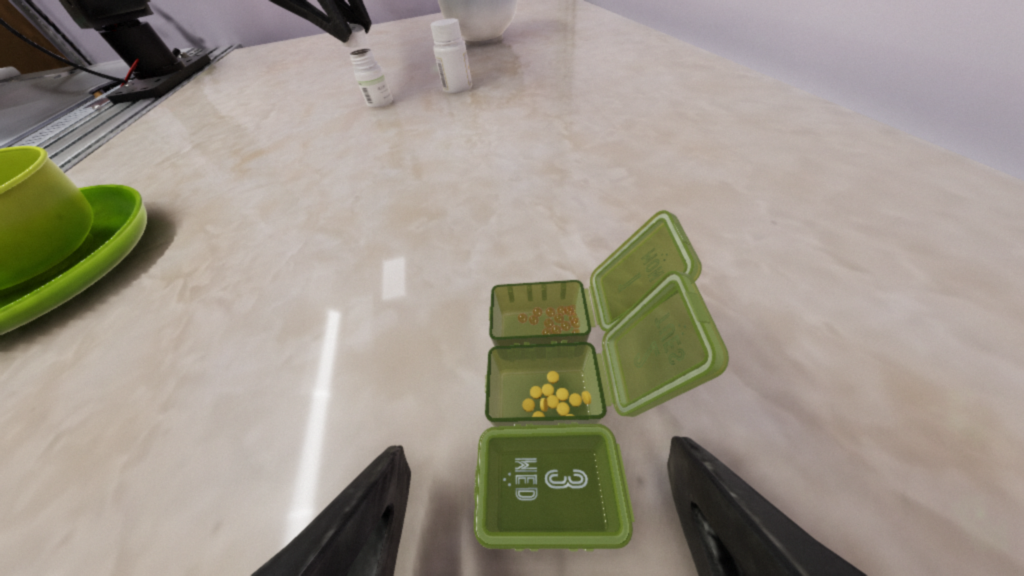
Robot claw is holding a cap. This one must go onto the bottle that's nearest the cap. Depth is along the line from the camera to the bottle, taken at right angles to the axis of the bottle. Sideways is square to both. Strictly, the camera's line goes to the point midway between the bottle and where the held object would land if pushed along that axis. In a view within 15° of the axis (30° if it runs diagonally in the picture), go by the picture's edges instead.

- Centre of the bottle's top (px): x=360, y=51
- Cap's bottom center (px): x=354, y=42
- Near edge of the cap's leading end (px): x=356, y=47
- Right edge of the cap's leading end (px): x=368, y=41
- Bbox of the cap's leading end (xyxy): [340, 37, 368, 47]
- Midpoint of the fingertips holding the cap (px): x=357, y=31
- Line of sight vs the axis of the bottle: 80 degrees
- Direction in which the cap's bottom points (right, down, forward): [-0.06, 0.55, 0.83]
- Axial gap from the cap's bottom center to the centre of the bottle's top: 8 mm
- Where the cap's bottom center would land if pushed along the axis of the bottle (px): x=358, y=51
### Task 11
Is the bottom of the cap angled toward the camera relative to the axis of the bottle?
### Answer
No
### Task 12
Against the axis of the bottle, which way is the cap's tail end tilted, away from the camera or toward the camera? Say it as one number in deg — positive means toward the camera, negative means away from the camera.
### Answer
8
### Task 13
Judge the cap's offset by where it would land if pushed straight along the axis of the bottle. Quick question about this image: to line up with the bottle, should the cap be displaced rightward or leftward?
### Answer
It should be displaced rightward.
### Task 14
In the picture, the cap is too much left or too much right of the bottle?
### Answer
Too much left
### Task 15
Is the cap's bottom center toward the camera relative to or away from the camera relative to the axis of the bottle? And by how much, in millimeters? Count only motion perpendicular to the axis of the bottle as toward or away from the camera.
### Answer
Unclear from this view: probably between 6 mm toward and 11 mm away. A closer look or another angle would help.
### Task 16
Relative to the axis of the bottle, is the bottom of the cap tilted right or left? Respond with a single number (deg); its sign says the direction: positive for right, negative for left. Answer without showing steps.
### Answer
-6
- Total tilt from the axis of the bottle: 10 degrees
